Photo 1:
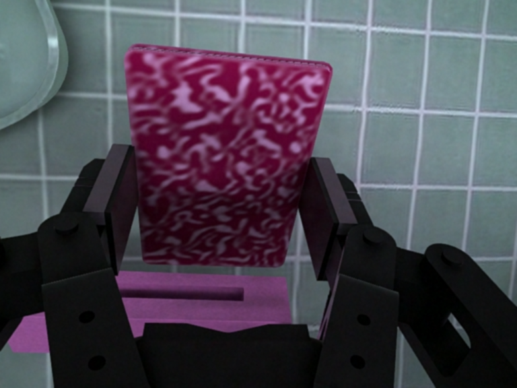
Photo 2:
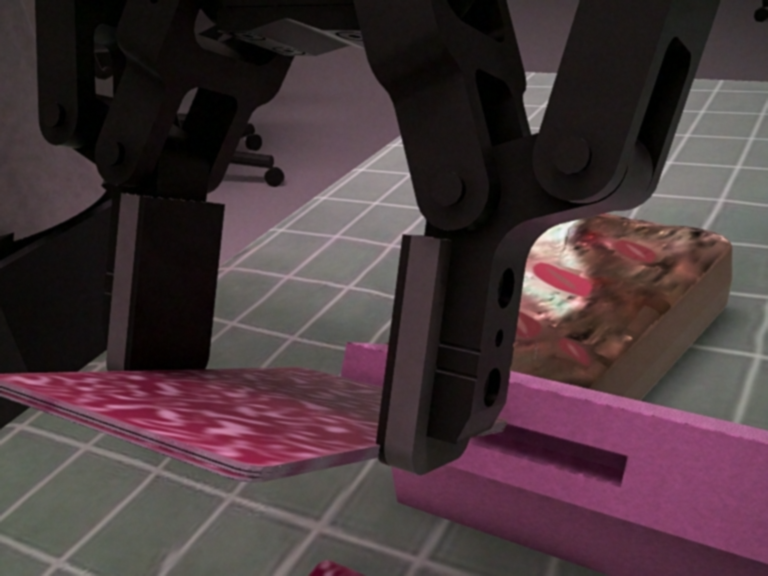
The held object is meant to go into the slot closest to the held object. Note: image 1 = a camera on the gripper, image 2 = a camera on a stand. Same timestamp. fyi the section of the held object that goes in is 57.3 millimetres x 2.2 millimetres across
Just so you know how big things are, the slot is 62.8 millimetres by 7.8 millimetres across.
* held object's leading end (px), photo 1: (214, 264)
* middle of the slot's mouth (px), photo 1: (178, 292)
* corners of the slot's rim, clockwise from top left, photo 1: (111, 282), (243, 287), (244, 301), (107, 297)
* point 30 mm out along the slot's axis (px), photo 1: (178, 250)
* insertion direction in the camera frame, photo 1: [-0.14, 0.74, 0.66]
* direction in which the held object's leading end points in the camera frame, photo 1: [-0.13, 0.75, 0.64]
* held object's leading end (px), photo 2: (398, 396)
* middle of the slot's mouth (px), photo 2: (504, 438)
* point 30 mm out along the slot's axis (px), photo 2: (453, 447)
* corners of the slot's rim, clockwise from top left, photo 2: (403, 395), (627, 455), (621, 487), (398, 423)
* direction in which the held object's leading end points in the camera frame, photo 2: [0.50, 0.07, 0.86]
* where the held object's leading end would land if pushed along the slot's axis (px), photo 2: (457, 392)
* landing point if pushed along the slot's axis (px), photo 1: (210, 308)
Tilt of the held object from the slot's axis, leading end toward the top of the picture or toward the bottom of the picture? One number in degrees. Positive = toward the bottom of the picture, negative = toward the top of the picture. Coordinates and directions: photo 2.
-1
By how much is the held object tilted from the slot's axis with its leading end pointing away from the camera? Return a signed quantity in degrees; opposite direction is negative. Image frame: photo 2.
0
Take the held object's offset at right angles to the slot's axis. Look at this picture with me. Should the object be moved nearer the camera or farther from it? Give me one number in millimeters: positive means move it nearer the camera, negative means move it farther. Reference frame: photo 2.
+12 mm
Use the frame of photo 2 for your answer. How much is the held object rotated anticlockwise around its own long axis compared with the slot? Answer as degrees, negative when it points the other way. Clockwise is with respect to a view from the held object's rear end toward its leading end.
0
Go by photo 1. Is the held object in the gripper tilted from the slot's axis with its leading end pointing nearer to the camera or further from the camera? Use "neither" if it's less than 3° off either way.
neither
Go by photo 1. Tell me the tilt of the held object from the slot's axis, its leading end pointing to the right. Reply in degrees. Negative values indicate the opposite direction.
1
